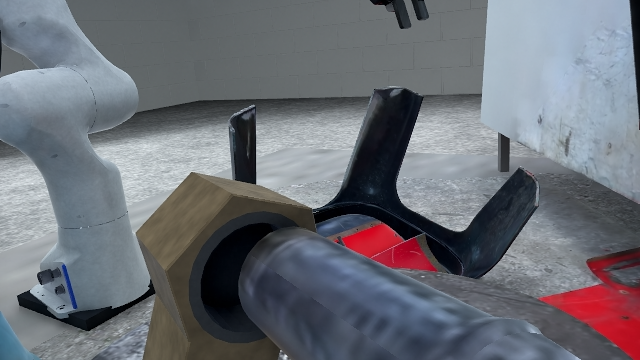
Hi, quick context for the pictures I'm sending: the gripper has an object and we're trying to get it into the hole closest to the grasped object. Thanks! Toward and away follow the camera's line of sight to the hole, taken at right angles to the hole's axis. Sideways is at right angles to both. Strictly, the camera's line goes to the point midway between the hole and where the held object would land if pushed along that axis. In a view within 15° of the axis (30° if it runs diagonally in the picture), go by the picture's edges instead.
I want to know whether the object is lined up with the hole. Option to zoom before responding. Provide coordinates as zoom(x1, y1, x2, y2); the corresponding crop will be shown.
zoom(120, 50, 430, 360)
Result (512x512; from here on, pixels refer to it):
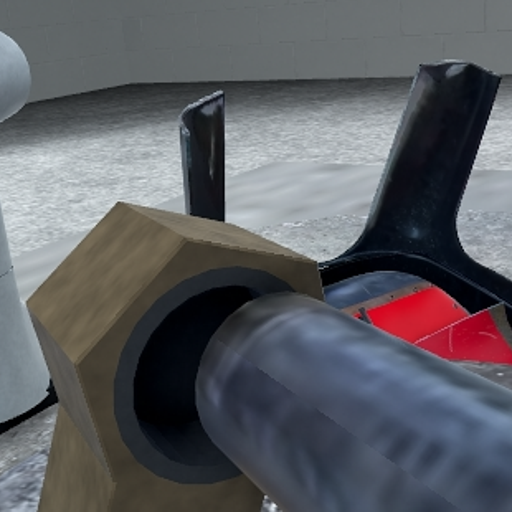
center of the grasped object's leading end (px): (276, 377)
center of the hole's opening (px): (223, 377)
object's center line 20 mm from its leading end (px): (336, 418)
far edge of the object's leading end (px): (331, 421)
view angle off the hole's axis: 33°
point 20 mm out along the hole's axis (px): (280, 424)
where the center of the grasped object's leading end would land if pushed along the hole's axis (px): (273, 375)
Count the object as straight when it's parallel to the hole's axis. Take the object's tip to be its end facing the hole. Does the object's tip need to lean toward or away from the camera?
It needs to lean toward the camera.
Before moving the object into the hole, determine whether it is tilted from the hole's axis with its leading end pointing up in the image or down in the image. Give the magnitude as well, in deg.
down, 1°
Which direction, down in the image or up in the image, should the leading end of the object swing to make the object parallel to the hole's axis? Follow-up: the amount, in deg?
up, 1°
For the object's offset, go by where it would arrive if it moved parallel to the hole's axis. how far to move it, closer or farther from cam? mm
closer, 7.7 mm
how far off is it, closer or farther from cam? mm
farther, 7.7 mm
